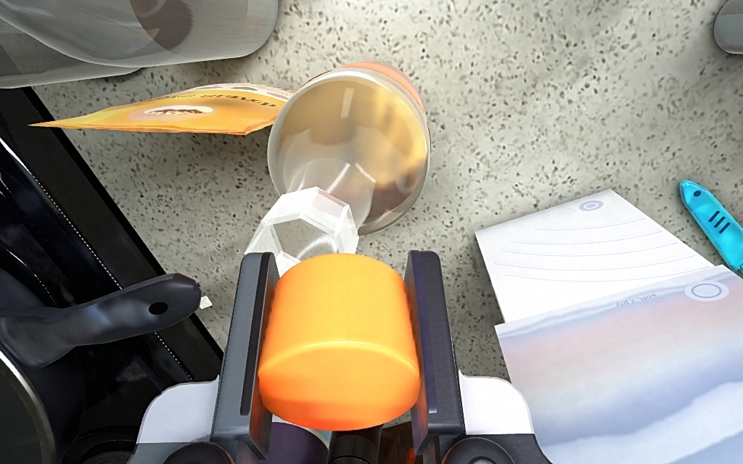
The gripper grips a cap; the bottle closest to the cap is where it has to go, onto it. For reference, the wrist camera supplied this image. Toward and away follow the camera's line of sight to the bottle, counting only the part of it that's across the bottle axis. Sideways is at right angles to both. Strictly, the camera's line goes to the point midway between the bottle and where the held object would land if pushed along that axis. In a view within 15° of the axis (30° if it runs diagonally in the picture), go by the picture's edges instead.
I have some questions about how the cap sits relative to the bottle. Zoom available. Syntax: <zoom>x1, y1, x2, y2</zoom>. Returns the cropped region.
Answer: <zoom>170, 124, 510, 464</zoom>
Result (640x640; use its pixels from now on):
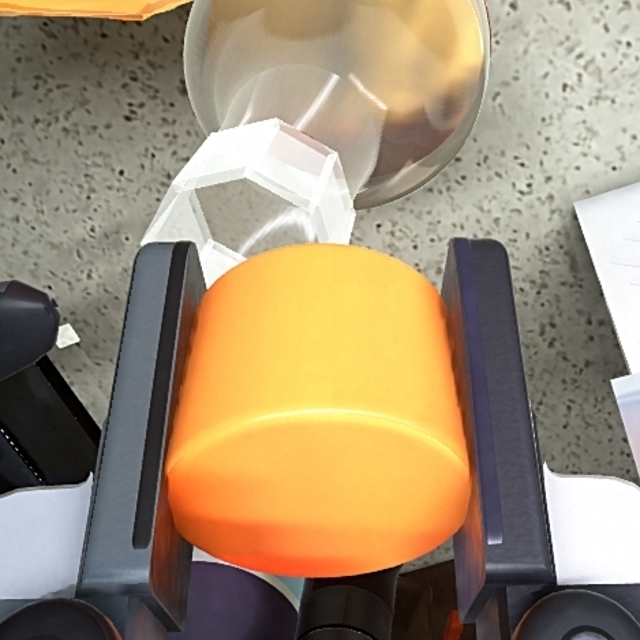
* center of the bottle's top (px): (240, 259)
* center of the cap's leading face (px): (323, 331)
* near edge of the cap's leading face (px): (368, 244)
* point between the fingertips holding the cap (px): (324, 278)
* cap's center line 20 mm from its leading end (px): (320, 483)
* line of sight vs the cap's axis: 49°
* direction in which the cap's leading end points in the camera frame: [-0.04, -0.65, 0.76]
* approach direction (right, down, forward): [0.08, -0.40, 0.91]
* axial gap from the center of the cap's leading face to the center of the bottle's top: 7.8 mm
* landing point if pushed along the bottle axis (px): (331, 298)
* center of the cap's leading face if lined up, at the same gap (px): (225, 290)
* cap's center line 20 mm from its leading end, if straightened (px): (294, 443)
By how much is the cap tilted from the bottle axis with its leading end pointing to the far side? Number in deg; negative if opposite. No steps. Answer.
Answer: -14
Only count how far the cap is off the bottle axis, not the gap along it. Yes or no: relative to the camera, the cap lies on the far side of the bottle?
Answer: Yes
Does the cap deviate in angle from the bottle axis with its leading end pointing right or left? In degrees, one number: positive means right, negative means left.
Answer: -12
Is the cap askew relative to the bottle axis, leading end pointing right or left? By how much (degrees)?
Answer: left, 12°
